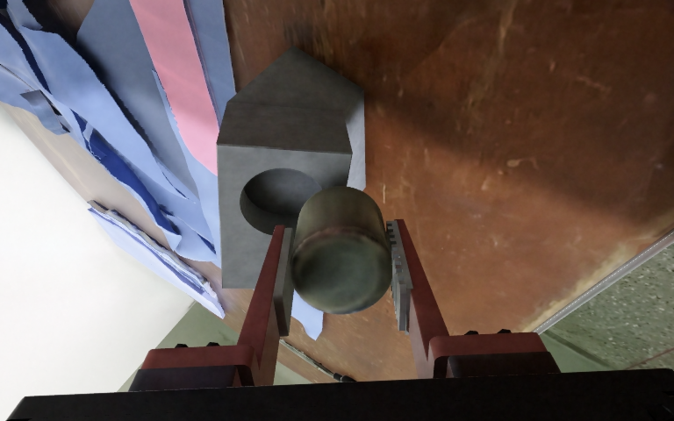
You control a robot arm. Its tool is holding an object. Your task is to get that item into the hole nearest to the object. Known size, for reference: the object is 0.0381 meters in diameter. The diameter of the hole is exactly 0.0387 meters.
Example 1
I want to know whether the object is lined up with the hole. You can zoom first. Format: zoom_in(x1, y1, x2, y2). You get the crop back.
zoom_in(110, 50, 470, 410)
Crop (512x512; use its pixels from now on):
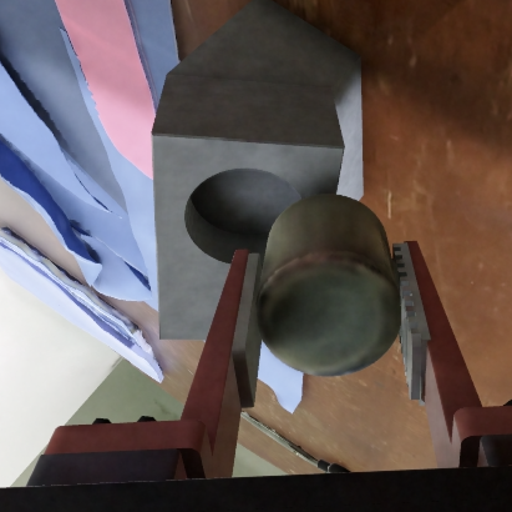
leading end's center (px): (327, 248)
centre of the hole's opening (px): (246, 219)
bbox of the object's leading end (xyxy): [267, 192, 387, 299]
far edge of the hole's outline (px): (251, 265)
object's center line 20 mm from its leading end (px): (328, 279)
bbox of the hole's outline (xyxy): [184, 168, 306, 265]
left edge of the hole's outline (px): (185, 224)
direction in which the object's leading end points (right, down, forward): [0.00, -0.42, 0.91]
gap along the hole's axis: 9 mm
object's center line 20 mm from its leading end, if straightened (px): (334, 291)
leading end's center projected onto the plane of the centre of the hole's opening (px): (324, 229)
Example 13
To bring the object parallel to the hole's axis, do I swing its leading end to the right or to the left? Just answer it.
left
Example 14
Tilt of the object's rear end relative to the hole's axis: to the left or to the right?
left
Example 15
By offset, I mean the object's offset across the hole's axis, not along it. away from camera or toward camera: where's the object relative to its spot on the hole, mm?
away from camera, 6 mm
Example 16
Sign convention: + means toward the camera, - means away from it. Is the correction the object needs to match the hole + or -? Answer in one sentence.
The correction is +.
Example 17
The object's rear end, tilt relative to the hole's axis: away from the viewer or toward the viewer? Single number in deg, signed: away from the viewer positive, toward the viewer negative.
-13
